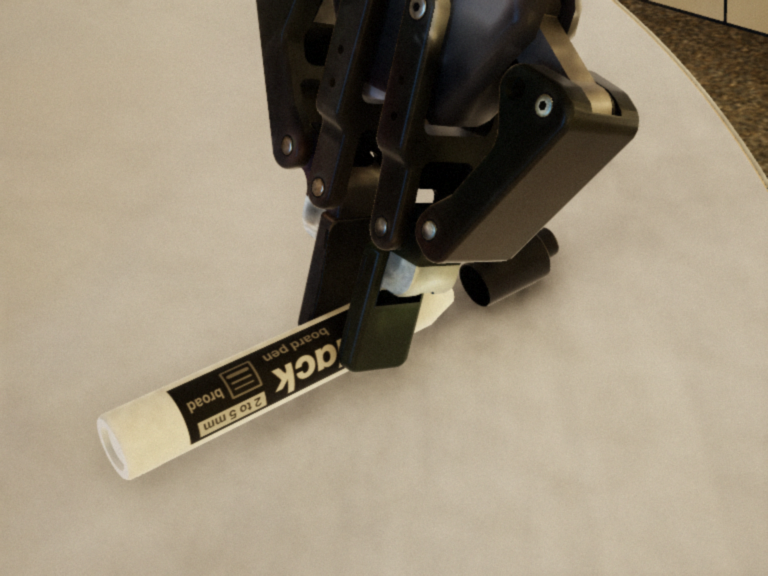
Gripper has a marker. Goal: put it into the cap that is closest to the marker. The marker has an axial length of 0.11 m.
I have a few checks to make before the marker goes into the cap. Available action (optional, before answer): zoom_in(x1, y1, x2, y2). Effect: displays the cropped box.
zoom_in(420, 230, 530, 340)
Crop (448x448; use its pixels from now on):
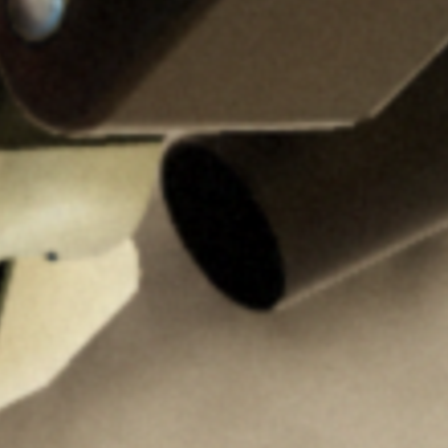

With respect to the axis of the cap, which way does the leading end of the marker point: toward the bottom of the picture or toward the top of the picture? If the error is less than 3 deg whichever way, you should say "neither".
down

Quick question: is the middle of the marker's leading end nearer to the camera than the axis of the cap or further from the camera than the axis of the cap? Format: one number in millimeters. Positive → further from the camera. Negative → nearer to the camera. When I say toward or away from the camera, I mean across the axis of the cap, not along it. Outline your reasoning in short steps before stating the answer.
Leading end at x=104, y=247, cap at x=225, y=224
Gap along the axis ≈ 10.8 mm
Pushed straight in, it lands at x=217, y=179
Its miss has a component of 16.5 px nearer to the camera
Scale that way ≈ 6.04 px/mm
Offset = 16.5 / 6.04 = 2.7 mm
So: -2.7

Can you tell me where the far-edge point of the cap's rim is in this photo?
x=188, y=246

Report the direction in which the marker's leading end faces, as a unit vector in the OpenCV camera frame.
[0.80, -0.37, 0.47]
